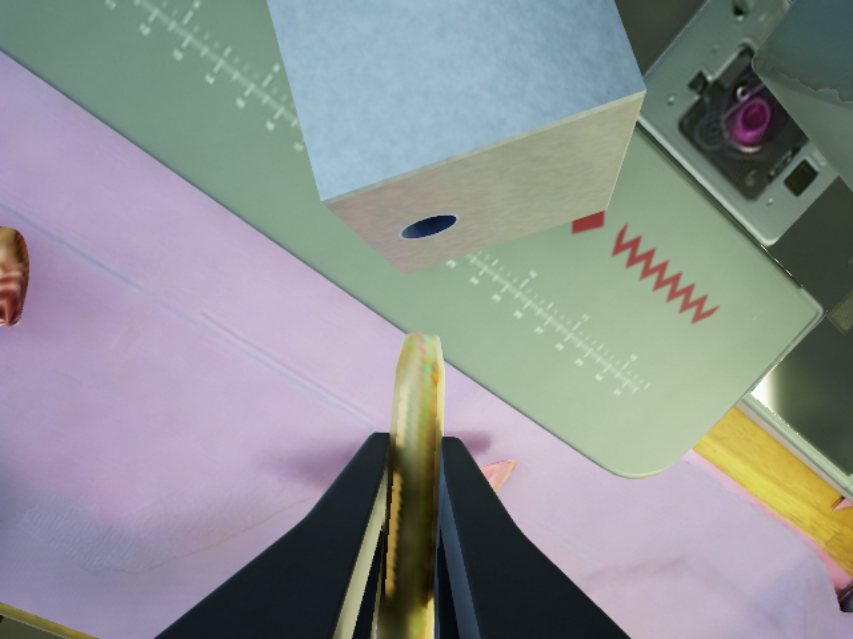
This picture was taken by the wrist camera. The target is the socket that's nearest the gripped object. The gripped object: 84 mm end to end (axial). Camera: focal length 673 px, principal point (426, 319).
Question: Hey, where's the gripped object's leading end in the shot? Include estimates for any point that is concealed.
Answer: (422, 331)
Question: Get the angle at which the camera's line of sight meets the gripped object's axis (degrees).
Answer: 82°
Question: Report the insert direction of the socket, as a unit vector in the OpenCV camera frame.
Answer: [-0.27, -0.95, 0.16]
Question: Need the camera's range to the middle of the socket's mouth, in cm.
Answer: 12.2 cm
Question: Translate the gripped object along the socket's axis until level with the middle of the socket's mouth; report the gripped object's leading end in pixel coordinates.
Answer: (395, 235)
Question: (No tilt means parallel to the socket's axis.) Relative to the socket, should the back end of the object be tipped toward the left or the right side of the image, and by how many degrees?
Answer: Toward the right side, 19 degrees
